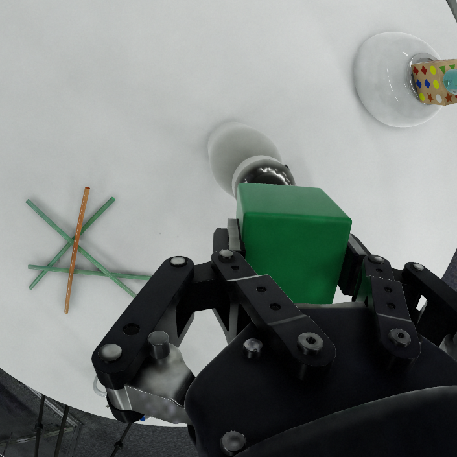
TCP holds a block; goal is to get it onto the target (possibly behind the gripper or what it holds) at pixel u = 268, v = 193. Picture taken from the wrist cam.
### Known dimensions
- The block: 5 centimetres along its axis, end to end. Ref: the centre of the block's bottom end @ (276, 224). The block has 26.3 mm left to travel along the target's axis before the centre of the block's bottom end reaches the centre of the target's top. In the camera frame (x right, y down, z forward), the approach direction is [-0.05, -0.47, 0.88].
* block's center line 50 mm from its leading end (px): (293, 267)
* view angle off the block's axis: 24.8°
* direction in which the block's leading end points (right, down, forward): [0.01, -0.50, 0.87]
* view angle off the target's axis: 19.6°
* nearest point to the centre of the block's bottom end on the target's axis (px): (277, 206)
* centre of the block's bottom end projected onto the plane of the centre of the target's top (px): (267, 210)
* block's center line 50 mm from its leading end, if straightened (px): (299, 264)
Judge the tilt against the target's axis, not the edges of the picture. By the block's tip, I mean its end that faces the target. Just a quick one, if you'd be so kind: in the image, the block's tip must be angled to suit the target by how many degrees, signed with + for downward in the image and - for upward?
+1.5°
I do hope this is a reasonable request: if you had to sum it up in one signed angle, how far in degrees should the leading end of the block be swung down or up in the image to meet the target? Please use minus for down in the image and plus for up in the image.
-1.5°
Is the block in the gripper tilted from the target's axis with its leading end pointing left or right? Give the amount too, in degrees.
right, 3.2°
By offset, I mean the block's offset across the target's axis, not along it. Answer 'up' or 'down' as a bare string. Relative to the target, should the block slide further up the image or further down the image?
up
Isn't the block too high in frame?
No
